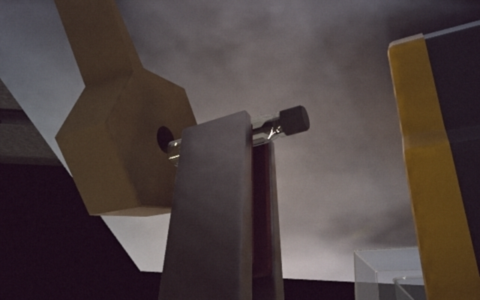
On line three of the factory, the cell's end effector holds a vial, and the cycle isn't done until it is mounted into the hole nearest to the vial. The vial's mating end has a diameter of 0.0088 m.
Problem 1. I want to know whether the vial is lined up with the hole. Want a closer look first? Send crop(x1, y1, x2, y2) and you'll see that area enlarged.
crop(120, 100, 230, 210)
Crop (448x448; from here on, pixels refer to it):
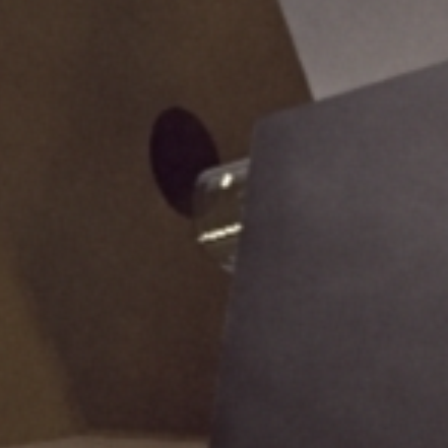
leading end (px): (218, 221)
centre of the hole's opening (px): (186, 163)
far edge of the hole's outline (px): (218, 156)
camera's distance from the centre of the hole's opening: 14.1 cm
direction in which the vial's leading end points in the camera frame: [-0.88, 0.23, 0.41]
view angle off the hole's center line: 54°
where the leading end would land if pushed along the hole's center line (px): (198, 226)
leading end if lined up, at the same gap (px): (206, 158)
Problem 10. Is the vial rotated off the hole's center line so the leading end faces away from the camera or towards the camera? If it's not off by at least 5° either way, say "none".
none
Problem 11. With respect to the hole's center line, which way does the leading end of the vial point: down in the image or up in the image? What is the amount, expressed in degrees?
down, 2°
